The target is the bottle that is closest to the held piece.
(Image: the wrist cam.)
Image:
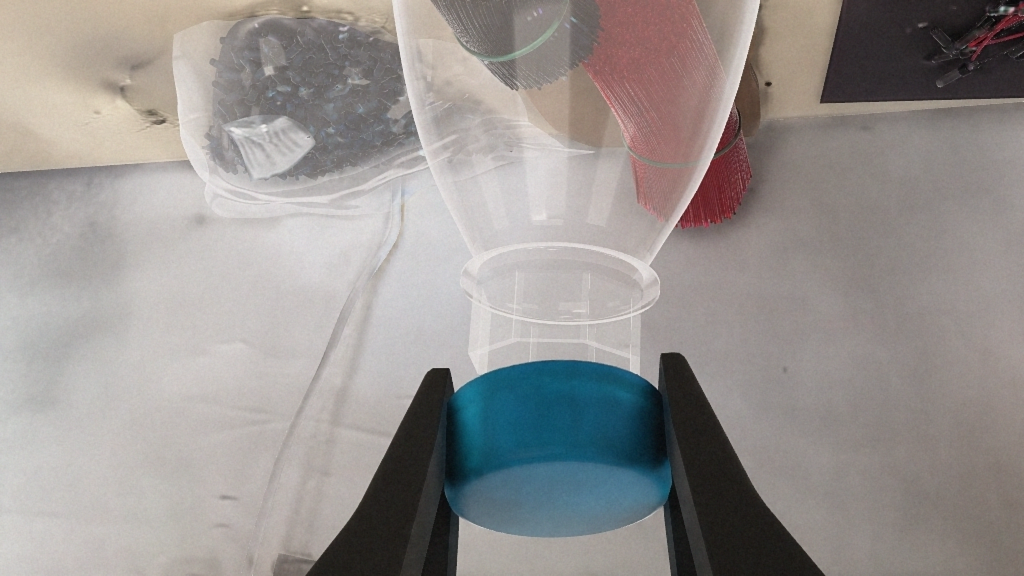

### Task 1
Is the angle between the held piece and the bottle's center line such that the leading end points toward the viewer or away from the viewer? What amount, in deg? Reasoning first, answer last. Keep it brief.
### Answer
If it were straight, the held piece would be seen about 75° from end-on
It's seen about 64° from end-on
Its tail end leans 75 - 64 = 11° toward the viewer, so its leading end points away from the viewer
Answer: 11° away
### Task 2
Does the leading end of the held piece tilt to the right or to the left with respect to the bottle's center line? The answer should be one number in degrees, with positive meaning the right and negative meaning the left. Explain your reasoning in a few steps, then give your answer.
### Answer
Leading end at x=554, y=411
10 mm back along its center line: x=557, y=474
If it were straight, that would be at x=551, y=478
The difference has a component of 5.7 px to the right
At about 6.93 px/mm, that's 5.7 / 6.93 = 0.8 mm
Its tail end leans asin(0.8 / 10) = 5° that way, so its leading end points to the left
Answer: -5
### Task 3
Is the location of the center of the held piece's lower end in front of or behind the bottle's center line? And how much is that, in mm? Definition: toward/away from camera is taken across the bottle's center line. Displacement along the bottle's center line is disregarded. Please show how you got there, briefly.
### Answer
Leading end at x=554, y=411, bottle at x=555, y=366
Gap along the axis ≈ 7.0 mm
Pushed straight on, it lands at x=556, y=366
Its miss has a component of 0.2 px away from the viewer
Scale that way ≈ 1.98 px/mm
Offset = 0.2 / 1.98 = 0.1 mm
Answer: 0.1 mm behind
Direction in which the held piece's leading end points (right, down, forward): [-0.02, -0.84, 0.54]
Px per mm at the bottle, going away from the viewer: 2.0
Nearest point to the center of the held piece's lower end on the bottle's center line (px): x=553, y=411
